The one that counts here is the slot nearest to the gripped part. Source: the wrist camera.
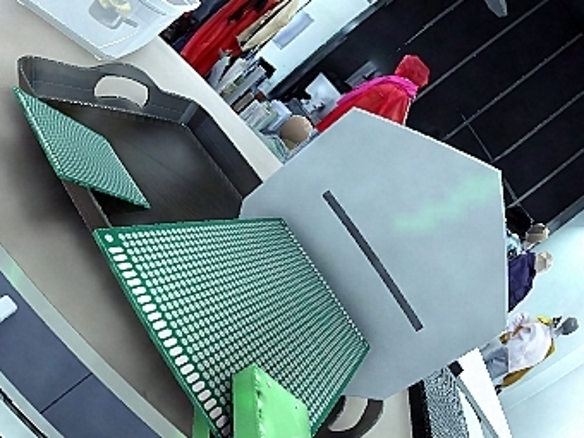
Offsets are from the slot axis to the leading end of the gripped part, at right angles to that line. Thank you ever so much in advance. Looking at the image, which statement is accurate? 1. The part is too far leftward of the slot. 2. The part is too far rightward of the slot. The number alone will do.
1
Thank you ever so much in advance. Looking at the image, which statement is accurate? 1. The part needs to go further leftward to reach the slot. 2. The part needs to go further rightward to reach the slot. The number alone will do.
2
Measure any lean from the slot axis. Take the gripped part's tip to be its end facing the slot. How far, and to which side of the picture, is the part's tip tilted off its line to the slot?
4° to the right
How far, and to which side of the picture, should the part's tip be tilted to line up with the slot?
4° to the left
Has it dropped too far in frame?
Yes
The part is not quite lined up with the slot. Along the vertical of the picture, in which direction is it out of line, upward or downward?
Downward
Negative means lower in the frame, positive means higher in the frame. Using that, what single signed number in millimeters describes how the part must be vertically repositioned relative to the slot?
+12.3 mm
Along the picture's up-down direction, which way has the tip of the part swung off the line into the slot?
Downward
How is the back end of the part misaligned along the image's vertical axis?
Tilted up
